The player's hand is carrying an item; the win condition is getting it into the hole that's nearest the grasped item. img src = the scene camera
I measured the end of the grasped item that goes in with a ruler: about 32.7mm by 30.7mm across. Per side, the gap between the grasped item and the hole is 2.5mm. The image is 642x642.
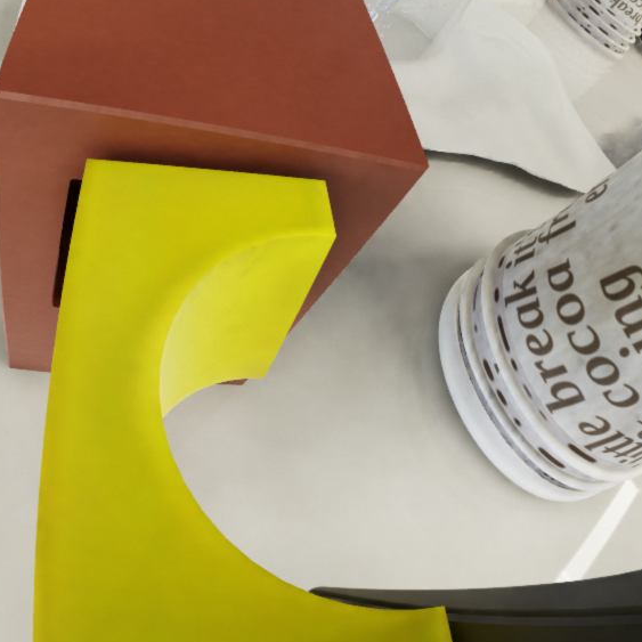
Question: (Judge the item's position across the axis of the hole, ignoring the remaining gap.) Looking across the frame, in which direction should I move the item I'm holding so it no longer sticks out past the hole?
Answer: To the left.
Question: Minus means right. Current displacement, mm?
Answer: -2.1 mm
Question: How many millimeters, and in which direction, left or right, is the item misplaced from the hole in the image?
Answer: 2.1 mm, right
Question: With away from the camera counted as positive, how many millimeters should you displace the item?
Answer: 9.6 mm
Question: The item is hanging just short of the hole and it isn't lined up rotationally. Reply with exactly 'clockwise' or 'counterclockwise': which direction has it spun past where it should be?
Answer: counterclockwise
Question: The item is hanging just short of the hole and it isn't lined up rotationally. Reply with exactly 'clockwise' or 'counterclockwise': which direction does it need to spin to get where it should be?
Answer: clockwise
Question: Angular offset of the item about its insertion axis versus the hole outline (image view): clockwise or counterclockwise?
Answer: counterclockwise
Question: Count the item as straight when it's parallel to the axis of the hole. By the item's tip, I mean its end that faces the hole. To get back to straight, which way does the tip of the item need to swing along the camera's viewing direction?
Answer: Toward the camera
